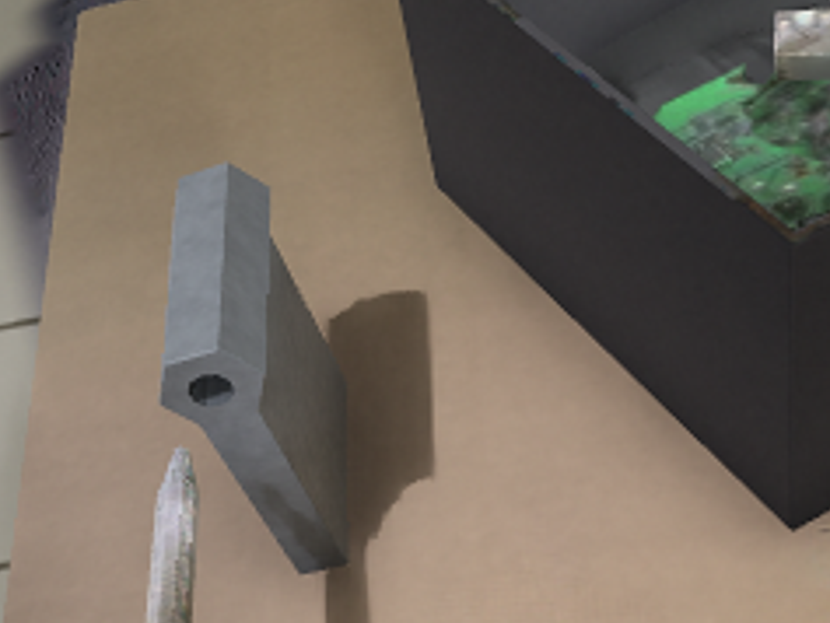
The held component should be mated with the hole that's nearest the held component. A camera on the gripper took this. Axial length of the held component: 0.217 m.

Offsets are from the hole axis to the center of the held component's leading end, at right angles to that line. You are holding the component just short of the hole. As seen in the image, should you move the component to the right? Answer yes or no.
Yes
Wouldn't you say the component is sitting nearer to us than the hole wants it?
No
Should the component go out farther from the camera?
No
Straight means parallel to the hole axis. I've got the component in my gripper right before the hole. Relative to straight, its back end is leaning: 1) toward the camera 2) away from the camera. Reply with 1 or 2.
1
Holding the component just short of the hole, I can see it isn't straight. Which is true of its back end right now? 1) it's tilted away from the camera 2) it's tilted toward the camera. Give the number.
2
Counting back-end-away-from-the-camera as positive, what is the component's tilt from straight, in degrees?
-3 degrees
